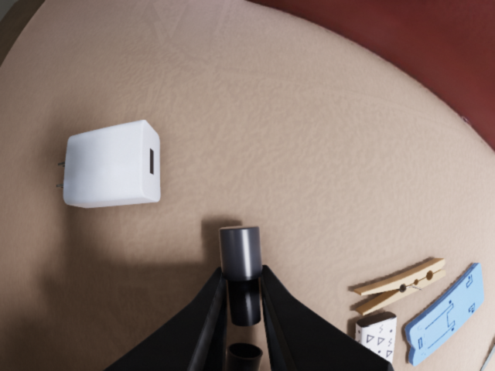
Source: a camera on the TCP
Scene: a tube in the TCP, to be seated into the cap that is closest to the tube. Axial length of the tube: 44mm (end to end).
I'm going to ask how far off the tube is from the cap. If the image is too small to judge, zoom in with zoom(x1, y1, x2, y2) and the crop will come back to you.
zoom(130, 161, 340, 371)
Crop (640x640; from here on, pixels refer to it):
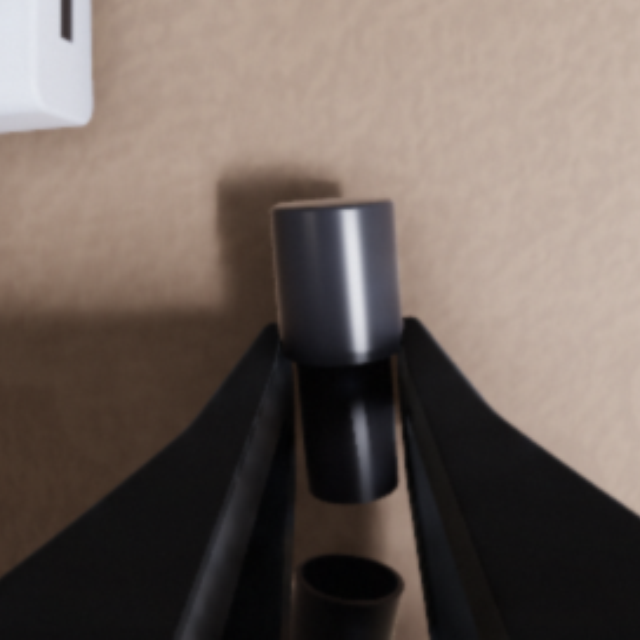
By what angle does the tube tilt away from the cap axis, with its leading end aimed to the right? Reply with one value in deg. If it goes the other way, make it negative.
12
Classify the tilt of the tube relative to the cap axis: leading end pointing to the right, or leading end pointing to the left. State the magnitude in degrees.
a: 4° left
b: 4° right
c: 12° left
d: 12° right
d
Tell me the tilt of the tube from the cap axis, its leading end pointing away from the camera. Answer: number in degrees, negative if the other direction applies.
5
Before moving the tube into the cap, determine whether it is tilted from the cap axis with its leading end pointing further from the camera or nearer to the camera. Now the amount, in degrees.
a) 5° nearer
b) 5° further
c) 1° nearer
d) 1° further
b
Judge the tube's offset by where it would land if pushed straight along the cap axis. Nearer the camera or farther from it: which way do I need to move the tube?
Farther from it.
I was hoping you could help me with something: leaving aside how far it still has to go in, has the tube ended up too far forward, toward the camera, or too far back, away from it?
forward
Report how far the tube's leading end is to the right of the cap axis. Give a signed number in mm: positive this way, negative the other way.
-2.0
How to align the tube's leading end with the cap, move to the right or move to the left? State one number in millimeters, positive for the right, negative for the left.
2.0
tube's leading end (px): [353, 484]
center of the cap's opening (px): [349, 576]
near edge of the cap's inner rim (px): [346, 599]
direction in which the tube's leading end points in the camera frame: [0.07, 0.99, -0.11]
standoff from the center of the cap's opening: 18.1 mm
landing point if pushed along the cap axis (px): [336, 582]
